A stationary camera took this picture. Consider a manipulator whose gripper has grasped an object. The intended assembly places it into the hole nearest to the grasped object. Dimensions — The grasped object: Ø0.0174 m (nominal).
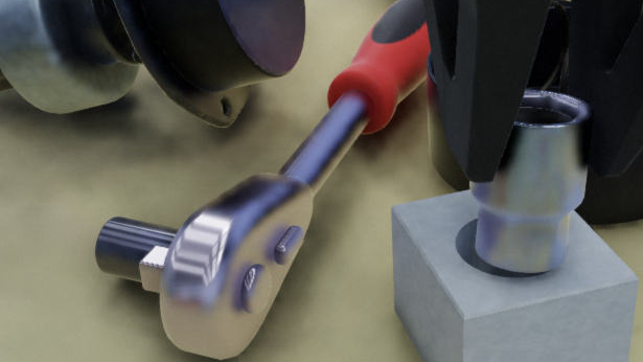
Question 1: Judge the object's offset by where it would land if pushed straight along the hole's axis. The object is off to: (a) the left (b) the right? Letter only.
b

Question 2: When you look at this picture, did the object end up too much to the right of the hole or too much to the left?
right

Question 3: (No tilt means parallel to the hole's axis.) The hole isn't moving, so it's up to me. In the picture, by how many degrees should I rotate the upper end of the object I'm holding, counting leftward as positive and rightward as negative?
2°

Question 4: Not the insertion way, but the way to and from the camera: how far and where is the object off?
3.9 mm too close to the camera

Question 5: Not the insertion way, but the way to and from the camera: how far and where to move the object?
3.9 mm farther from the camera

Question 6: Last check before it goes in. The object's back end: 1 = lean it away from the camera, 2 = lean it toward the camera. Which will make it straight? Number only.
2

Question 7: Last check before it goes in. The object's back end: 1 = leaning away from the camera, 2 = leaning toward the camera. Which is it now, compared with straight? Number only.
1

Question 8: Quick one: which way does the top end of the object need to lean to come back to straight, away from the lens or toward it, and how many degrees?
Toward the lens, 9°
